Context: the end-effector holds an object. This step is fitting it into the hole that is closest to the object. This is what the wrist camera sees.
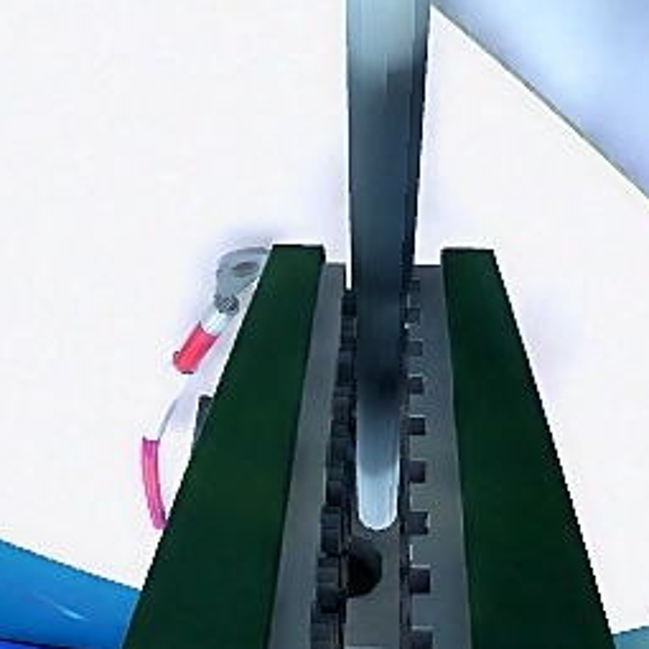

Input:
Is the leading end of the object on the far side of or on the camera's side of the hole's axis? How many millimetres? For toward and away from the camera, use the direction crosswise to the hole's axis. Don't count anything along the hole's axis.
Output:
4.2 mm to the far side

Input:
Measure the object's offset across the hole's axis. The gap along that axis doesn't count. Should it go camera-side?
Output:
Yes.

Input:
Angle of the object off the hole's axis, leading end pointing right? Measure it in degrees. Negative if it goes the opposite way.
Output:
+7

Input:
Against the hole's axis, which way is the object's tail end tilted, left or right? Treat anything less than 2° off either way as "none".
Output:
left

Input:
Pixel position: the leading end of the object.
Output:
(377, 515)

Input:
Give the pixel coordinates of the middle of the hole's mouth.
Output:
(347, 565)

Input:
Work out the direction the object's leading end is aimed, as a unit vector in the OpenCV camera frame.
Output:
[-0.03, 0.72, 0.69]

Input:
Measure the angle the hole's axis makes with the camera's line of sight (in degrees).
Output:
18

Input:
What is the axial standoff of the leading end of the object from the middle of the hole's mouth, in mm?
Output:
14.8

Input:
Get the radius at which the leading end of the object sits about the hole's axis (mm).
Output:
4.5
